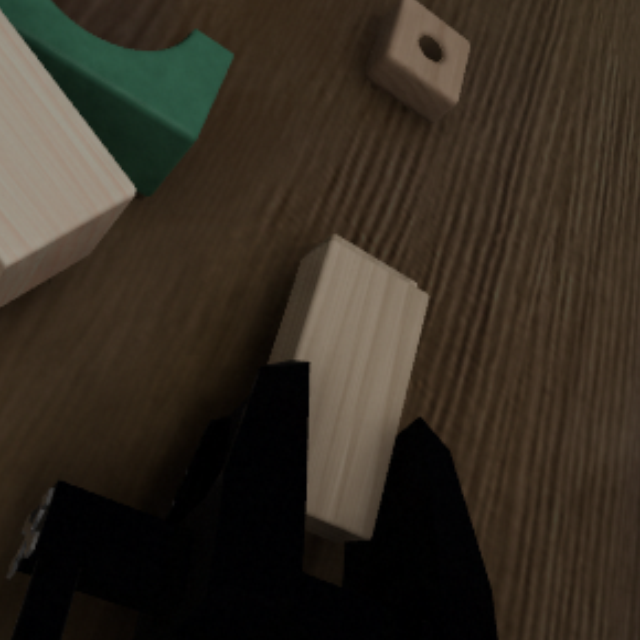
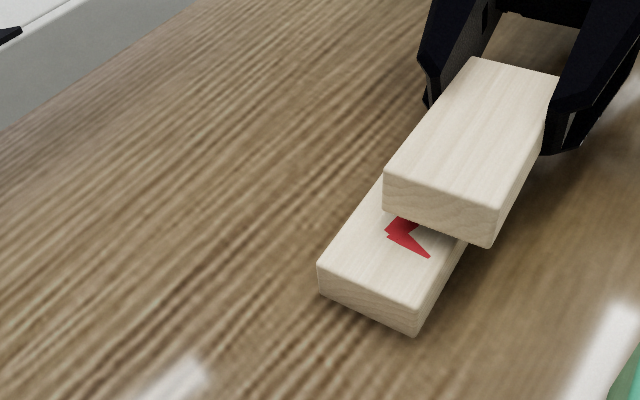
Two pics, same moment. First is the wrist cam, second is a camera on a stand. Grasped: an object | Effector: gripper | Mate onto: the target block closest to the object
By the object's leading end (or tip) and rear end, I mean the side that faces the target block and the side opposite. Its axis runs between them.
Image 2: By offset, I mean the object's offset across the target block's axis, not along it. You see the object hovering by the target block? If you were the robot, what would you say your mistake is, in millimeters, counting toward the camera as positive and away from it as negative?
-13.3 mm
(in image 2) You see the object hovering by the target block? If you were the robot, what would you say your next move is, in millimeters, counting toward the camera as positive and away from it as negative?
+13.3 mm
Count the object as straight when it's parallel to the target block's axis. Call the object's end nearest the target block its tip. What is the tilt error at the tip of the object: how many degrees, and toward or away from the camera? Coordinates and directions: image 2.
4° toward the camera
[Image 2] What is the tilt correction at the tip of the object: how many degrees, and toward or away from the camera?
4° away from the camera
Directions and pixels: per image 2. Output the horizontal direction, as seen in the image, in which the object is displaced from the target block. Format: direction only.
right
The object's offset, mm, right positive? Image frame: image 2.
13.8 mm
